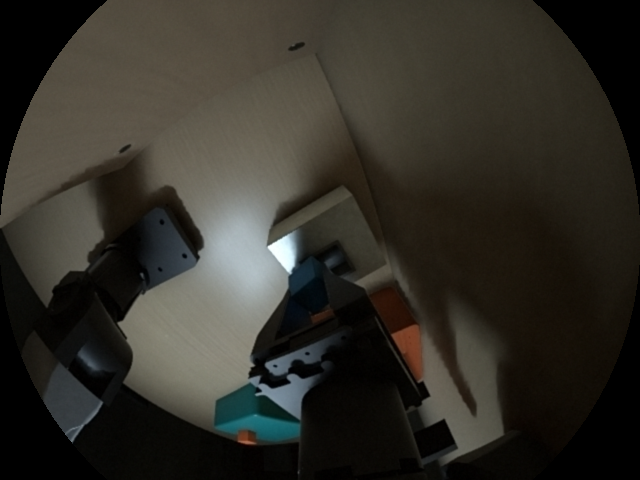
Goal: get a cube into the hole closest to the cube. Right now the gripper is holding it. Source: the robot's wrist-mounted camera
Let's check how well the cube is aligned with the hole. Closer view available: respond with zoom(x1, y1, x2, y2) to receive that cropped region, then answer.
zoom(240, 170, 390, 320)
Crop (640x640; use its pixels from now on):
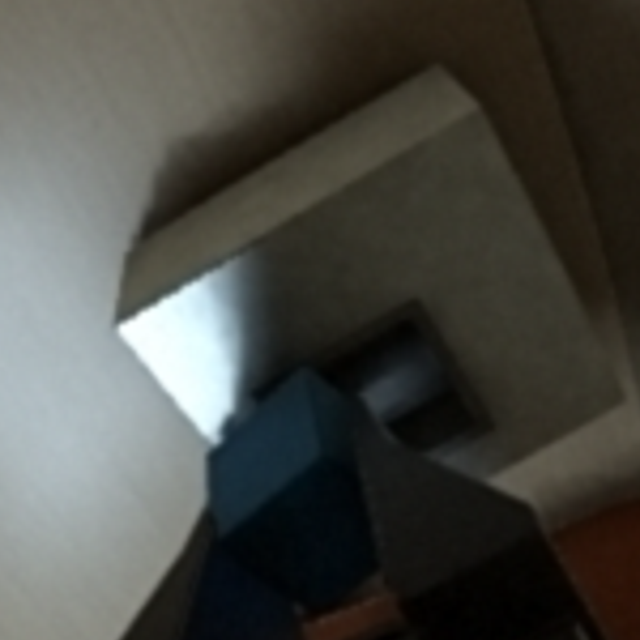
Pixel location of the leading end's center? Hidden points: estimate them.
(303, 448)
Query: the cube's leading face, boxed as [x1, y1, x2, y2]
[203, 362, 401, 523]
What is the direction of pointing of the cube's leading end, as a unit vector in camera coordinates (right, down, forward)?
[-0.14, -0.46, 0.87]
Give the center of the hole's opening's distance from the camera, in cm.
19.8 cm
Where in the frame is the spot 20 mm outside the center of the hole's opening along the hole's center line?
(394, 468)
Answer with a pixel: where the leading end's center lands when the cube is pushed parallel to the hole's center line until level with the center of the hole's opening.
(301, 439)
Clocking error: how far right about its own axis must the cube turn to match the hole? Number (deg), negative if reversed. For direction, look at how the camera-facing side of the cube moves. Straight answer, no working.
14
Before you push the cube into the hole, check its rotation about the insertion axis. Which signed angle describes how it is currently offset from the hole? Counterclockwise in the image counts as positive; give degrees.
+14°
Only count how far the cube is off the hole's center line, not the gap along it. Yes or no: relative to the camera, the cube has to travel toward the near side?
Yes
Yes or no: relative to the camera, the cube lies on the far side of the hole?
Yes
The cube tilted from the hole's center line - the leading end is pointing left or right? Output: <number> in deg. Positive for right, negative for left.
0
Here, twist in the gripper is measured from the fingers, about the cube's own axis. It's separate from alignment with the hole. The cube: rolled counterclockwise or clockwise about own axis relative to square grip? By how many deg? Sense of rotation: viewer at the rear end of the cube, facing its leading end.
Counterclockwise, 14°
